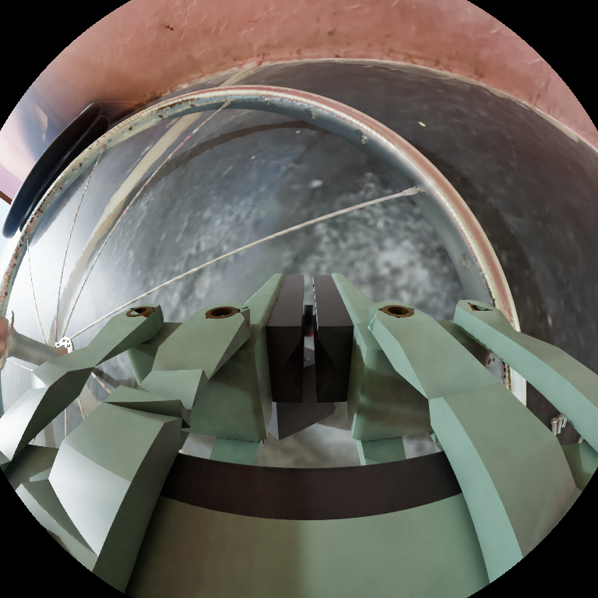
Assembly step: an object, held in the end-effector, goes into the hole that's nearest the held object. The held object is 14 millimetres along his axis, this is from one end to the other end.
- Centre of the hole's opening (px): [300, 358]
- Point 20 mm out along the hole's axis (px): [300, 310]
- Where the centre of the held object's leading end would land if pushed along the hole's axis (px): [308, 353]
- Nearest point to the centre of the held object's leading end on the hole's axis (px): [300, 340]
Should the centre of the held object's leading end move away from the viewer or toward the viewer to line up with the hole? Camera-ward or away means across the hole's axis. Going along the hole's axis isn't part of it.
Toward
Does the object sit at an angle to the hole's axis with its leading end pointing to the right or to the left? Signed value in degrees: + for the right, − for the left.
-1
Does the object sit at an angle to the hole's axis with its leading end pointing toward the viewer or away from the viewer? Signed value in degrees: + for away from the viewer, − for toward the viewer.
-7
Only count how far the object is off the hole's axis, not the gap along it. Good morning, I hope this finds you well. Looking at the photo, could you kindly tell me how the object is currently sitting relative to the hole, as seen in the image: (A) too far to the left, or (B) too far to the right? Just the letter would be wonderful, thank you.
B
